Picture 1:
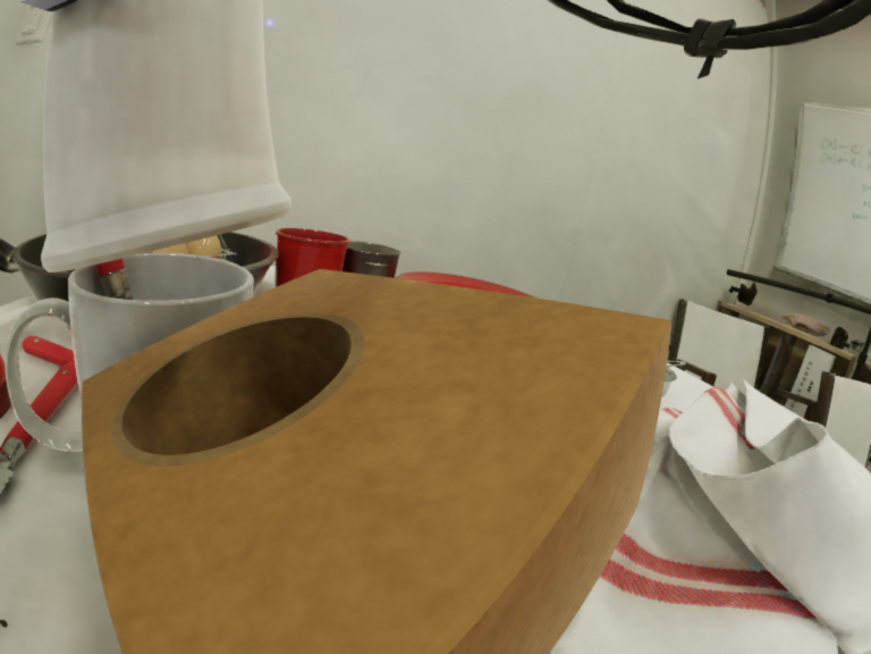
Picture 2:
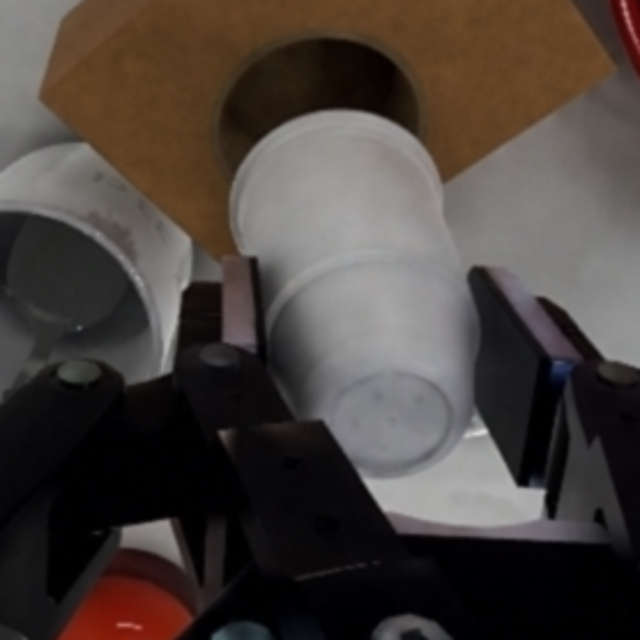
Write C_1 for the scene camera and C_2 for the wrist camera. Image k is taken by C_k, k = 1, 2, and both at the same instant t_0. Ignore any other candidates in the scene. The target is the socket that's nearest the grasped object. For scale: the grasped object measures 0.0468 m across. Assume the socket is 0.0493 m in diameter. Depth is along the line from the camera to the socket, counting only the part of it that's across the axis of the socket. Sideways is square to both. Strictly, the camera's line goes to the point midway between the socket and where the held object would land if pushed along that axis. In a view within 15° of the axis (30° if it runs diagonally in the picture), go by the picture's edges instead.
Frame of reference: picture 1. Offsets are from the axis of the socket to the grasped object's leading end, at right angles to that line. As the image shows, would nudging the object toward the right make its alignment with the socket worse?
No
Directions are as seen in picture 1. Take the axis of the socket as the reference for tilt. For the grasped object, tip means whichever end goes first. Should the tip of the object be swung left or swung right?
It should be swung right.
